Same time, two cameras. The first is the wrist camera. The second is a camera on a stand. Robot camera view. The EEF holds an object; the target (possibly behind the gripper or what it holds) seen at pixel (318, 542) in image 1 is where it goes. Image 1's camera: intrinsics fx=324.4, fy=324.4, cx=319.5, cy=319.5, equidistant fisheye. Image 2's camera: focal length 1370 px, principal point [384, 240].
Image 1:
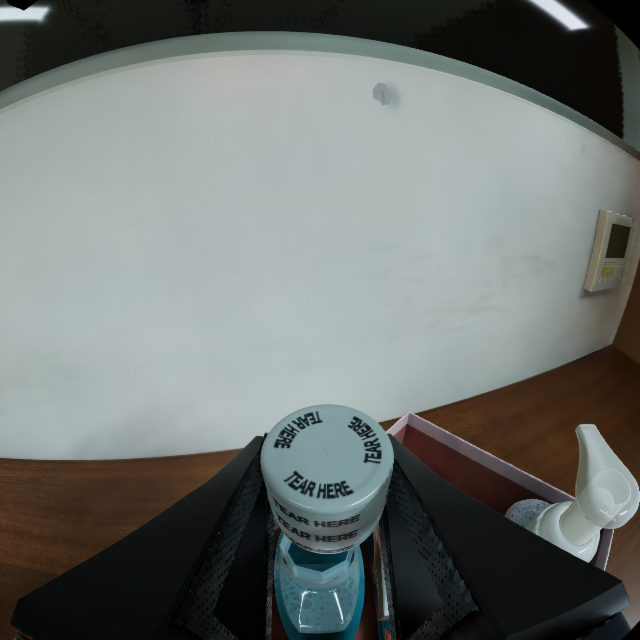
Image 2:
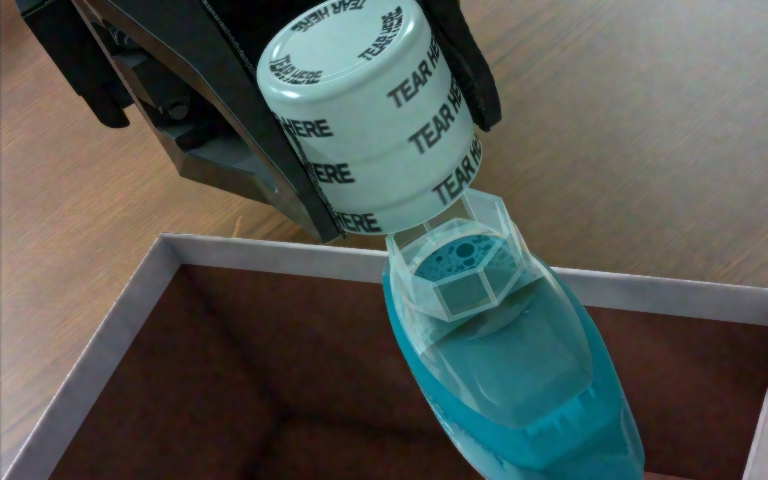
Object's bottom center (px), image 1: [327, 507]
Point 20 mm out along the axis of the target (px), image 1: [317, 517]
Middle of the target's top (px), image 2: [446, 235]
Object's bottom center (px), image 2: [403, 179]
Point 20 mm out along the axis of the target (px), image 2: [413, 165]
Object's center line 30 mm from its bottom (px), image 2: [341, 50]
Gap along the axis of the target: 21 mm
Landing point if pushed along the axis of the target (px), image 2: [438, 252]
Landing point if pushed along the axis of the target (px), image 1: [327, 534]

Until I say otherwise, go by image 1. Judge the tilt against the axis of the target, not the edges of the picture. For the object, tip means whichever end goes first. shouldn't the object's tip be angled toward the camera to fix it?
yes

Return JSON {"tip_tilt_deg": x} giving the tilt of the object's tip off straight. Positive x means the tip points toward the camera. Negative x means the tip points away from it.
{"tip_tilt_deg": -6}

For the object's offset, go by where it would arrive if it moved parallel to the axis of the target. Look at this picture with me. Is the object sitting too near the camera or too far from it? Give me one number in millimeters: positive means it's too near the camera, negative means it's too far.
-3 mm

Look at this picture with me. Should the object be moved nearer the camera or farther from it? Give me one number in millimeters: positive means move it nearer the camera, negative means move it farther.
+3 mm

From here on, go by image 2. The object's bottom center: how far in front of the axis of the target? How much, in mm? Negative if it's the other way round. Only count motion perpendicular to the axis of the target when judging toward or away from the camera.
4

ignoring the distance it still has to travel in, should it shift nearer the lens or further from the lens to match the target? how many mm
further from the lens, 4 mm
